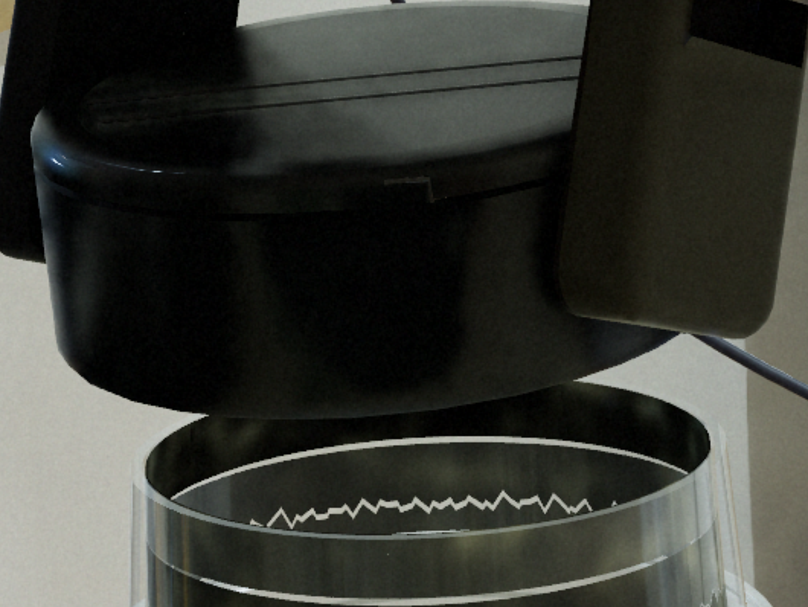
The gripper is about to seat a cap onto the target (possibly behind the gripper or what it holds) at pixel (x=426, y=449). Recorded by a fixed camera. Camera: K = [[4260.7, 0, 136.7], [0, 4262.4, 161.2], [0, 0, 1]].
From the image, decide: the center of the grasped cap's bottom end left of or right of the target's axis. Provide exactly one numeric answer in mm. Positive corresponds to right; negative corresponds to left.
-2
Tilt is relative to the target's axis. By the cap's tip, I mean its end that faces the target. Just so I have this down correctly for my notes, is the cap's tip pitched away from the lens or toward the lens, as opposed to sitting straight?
Away
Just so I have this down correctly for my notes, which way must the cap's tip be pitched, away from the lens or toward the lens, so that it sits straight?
Toward
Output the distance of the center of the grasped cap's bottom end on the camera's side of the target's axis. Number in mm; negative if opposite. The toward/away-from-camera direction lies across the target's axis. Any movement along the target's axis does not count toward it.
-5
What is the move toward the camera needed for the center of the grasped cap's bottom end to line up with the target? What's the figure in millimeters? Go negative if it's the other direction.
5
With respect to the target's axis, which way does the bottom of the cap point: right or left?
Right
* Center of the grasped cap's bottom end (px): (388, 308)
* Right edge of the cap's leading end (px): (723, 275)
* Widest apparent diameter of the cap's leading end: 668 px
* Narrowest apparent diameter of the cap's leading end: 199 px
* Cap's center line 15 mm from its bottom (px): (369, 132)
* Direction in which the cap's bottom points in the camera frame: [0.12, 0.96, 0.26]
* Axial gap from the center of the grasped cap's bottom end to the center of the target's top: 11 mm
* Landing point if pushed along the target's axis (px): (395, 434)
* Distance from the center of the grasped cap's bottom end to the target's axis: 5 mm
